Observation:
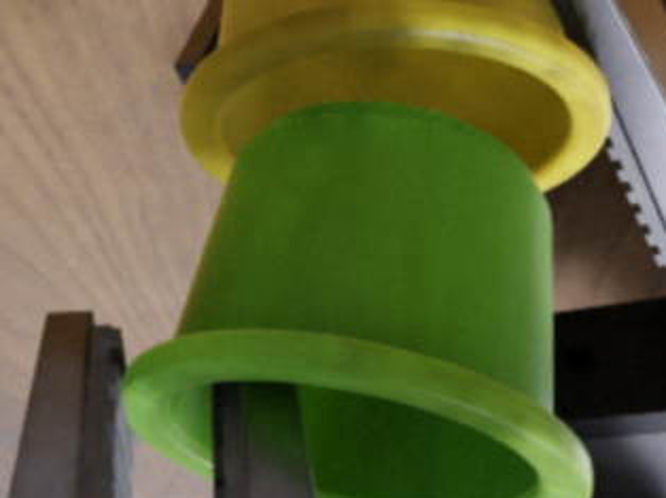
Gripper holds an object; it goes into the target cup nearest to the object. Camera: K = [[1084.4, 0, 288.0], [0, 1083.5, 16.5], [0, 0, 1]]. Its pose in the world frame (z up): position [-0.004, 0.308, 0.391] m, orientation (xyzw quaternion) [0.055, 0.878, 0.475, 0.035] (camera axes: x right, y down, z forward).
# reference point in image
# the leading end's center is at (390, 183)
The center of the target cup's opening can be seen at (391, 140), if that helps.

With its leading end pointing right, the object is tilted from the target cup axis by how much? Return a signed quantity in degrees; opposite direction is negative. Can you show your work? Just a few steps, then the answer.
Leading end at (390, 183)
30 mm back along its center line: (352, 421)
If it were straight, that would be at (402, 433)
The difference has a component of 48.9 px left
At about 9.16 px/mm, that's 48.9 / 9.16 = 5.3 mm
Its rear end leans asin(5.3 / 30) = 10° that way, so its leading end points right
=> 10
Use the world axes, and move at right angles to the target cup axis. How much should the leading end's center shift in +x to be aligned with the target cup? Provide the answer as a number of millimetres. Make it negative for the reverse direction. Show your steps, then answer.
Move right ≈ 0.3 mm, along [-1.00, 0.03, 0.00]
Move away from the camera ≈ 0.2 mm, along [0.03, 1.00, 0.00]
x: 0.3 × -1.0 + 0.2 × 0.03 = -0.3 mm
=> -0.3
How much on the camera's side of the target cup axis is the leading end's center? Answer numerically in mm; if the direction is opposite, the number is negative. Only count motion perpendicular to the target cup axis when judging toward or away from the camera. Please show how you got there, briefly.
Leading end at (390, 183), target cup at (391, 140)
Gap along the axis ≈ 6.1 mm
Pushed straight in, it lands at (388, 139)
Its miss has a component of 0.6 px toward the camera
Scale that way ≈ 3.5 px/mm
Offset = 0.6 / 3.5 = 0.2 mm
=> 0.2
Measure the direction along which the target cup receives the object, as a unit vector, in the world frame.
[0.00, 0.00, -1.00]
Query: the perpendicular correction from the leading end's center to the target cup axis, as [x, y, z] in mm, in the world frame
[-0.3, 0.2, 0.0]
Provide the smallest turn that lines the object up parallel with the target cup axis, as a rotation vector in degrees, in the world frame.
[-7, -10, 0]
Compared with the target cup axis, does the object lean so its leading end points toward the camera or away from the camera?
away
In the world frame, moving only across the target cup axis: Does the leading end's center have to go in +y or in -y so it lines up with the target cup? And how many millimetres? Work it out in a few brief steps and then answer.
Move right ≈ 0.3 mm, along [-1.00, 0.03, 0.00]
Move away from the camera ≈ 0.2 mm, along [0.03, 1.00, 0.00]
y: 0.3 × 0.03 + 0.2 × 1.0 = 0.2 mm
=> 0.2 mm +y
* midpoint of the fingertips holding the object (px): (170, 390)
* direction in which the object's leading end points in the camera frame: [0.20, -0.77, 0.61]
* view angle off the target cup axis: 63 degrees
